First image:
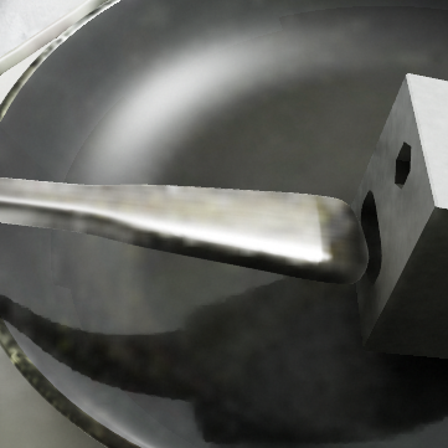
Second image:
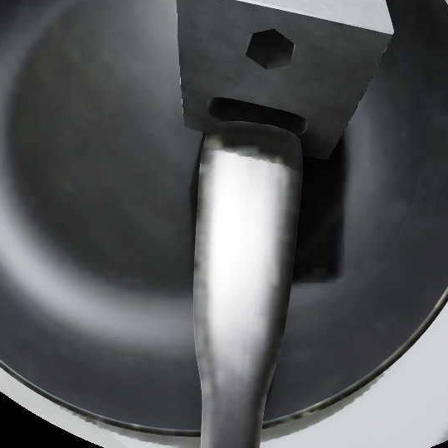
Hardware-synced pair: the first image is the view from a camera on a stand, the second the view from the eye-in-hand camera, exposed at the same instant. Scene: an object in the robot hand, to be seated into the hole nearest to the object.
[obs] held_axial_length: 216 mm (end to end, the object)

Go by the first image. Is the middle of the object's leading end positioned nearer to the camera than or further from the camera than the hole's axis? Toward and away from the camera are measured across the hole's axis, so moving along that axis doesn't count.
further

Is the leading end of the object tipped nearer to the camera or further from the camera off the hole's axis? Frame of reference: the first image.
further

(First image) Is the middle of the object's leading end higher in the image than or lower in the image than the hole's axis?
lower

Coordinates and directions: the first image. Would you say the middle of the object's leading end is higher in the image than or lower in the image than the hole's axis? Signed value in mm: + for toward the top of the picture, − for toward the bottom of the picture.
-2

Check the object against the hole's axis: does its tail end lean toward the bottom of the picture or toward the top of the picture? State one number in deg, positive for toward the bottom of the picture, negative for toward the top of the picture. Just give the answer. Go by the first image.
1
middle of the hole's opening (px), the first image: [370, 236]
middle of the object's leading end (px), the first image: [364, 243]
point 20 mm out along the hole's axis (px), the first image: [284, 224]
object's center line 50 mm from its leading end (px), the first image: [142, 217]
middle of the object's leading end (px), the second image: [255, 126]
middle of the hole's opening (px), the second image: [256, 118]
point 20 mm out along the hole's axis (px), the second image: [237, 190]
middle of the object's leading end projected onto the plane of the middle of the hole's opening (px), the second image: [255, 123]
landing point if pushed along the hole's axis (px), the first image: [367, 243]

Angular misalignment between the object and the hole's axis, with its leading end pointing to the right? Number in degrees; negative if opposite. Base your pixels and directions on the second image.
-7

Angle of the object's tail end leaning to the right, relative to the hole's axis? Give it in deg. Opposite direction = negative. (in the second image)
7
